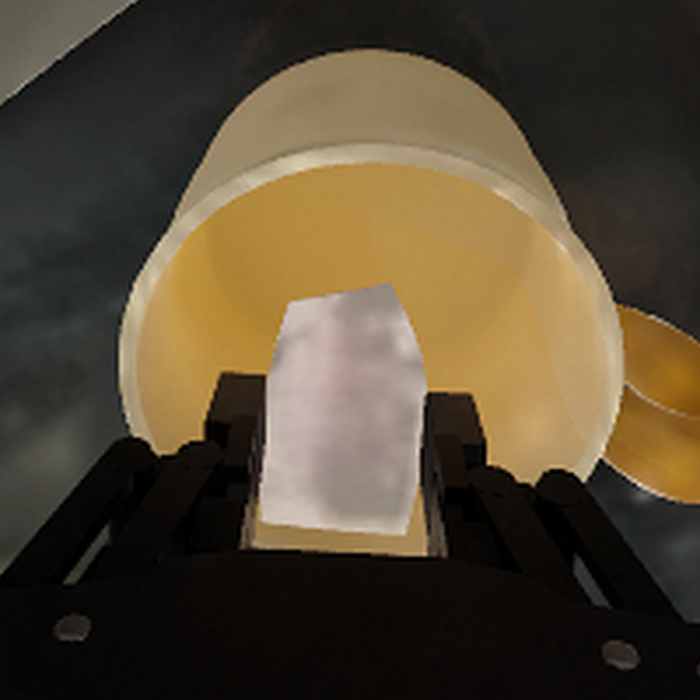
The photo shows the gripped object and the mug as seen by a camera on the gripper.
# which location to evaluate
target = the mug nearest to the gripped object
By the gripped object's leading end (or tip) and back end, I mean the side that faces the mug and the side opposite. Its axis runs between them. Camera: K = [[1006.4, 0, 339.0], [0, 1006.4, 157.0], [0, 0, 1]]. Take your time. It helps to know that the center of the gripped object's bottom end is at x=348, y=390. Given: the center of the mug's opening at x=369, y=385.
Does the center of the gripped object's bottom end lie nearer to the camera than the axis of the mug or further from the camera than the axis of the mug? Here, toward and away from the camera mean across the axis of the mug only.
nearer
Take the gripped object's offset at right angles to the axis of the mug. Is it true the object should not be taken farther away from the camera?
No
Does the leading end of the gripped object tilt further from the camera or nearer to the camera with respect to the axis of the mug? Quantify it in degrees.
9 deg nearer
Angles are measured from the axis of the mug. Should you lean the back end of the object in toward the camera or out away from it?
toward
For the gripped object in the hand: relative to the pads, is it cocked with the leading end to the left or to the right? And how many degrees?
Unclear from this view: somewhere between 23 deg left and 16 deg right. A closer look or another angle would help.
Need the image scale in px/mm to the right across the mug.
5.5
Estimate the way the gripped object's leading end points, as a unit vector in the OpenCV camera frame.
[0.03, -0.48, 0.87]
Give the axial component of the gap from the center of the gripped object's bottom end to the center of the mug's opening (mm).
4.0
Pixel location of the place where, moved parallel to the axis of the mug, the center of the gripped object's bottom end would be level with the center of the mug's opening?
x=349, y=377
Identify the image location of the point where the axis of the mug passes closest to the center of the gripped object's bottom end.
x=369, y=397
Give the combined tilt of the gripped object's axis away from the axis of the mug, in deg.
9
